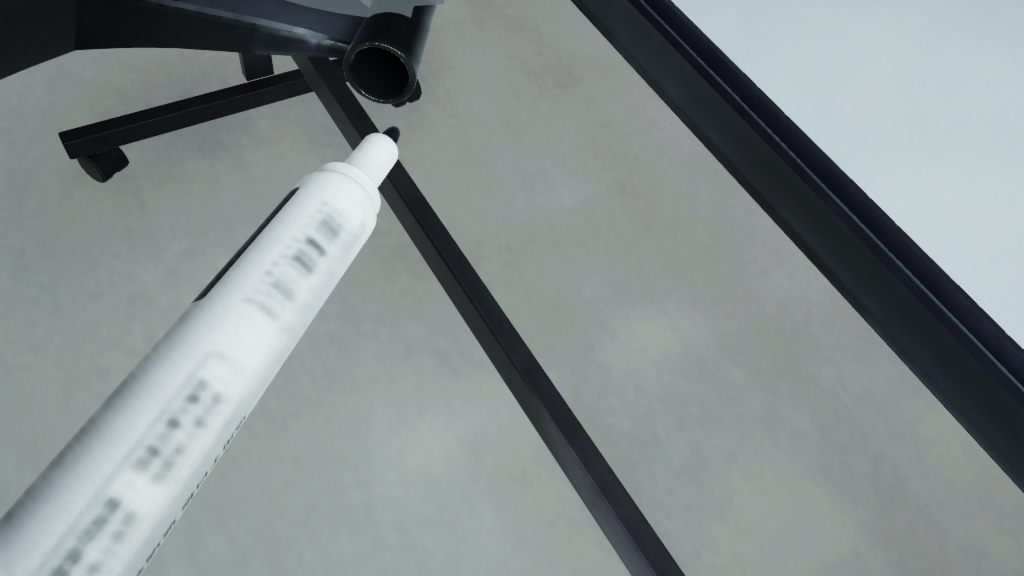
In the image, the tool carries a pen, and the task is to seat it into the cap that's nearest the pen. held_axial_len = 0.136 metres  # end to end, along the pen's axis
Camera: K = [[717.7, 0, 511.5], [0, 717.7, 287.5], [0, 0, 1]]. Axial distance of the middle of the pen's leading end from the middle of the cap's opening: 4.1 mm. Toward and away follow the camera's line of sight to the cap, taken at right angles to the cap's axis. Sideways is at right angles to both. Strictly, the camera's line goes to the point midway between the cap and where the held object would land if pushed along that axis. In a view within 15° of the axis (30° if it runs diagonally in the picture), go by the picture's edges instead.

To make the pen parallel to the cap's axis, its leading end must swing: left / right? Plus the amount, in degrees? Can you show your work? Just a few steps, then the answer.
Leading end at (396, 129)
50 mm back along its center line: (270, 292)
If it were straight, that would be at (328, 332)
The difference has a component of 67.8 px left
At about 6.67 px/mm, that's 67.8 / 6.67 = 10.2 mm
Its rear end leans asin(10.2 / 50) = 12° that way, so its leading end points right
So: Left, 12 degrees

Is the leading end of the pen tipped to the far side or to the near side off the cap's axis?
Far side

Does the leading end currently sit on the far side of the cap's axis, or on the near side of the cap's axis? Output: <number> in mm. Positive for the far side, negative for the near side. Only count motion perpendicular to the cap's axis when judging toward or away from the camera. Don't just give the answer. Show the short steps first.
Leading end at (396, 129), cap at (379, 74)
Gap along the axis ≈ 4.1 mm
Pushed straight in, it lands at (400, 116)
Its miss has a component of 30.2 px to the far side
Scale that way ≈ 3.9 px/mm
Offset = 30.2 / 3.9 = 7.7 mm
So: 7.7
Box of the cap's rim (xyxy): [349, 48, 408, 99]
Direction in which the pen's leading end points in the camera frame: [0.27, -0.65, 0.71]
